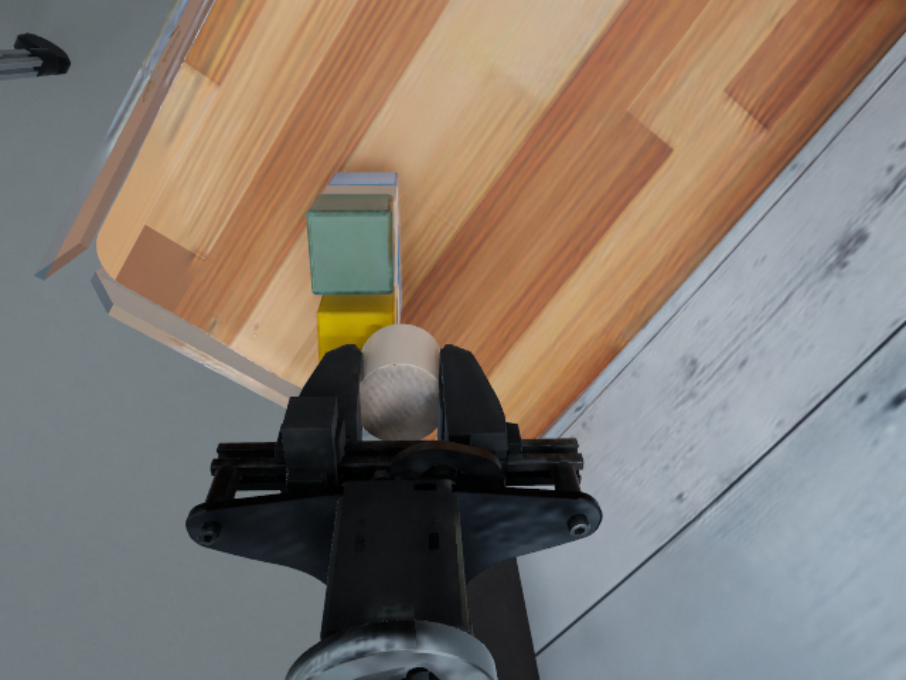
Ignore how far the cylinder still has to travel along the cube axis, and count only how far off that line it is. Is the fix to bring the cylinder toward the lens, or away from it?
Away from the lens, 3 mm.
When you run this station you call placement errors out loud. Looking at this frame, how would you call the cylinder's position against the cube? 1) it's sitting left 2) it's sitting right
2
